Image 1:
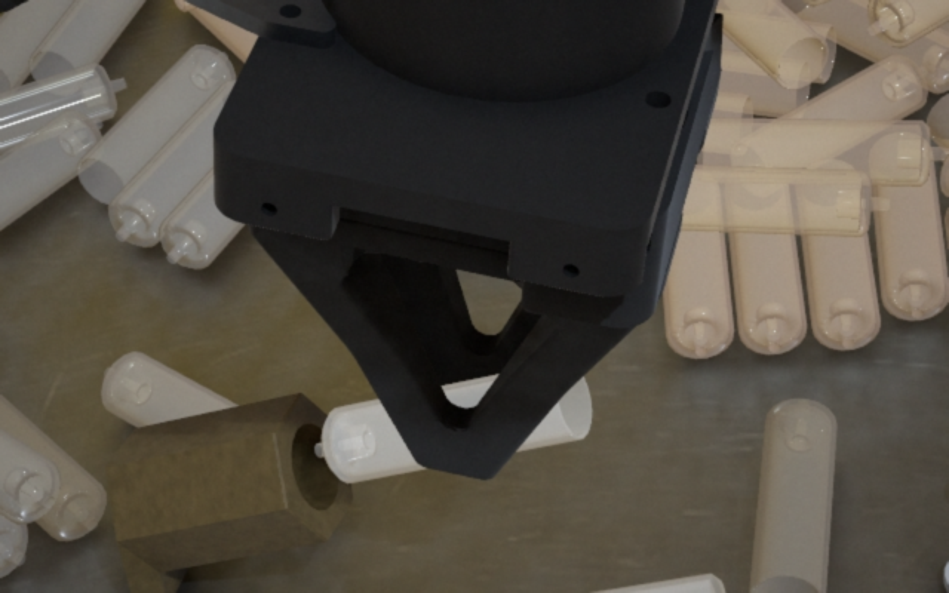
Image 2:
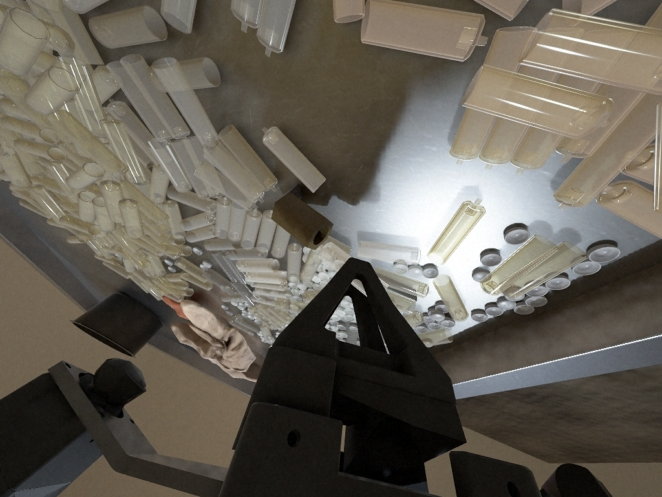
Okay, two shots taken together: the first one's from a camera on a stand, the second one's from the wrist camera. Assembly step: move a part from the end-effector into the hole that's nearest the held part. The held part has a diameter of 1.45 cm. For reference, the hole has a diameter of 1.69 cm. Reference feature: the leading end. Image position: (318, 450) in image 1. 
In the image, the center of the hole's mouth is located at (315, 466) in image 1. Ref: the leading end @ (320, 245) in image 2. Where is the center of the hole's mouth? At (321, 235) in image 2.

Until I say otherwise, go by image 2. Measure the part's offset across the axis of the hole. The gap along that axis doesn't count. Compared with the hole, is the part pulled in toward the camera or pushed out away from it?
Pulled in
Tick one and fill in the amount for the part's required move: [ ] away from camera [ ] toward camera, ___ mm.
Away from camera, 2.1 mm
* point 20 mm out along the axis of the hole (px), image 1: (406, 448)
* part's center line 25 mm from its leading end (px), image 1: (433, 427)
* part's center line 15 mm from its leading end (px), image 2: (335, 258)
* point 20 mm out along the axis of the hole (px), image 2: (342, 251)
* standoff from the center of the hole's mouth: 4.9 mm
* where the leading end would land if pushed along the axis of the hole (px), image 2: (314, 241)
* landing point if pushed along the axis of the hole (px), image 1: (296, 455)
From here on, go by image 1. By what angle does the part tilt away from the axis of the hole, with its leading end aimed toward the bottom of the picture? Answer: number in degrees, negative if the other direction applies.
0
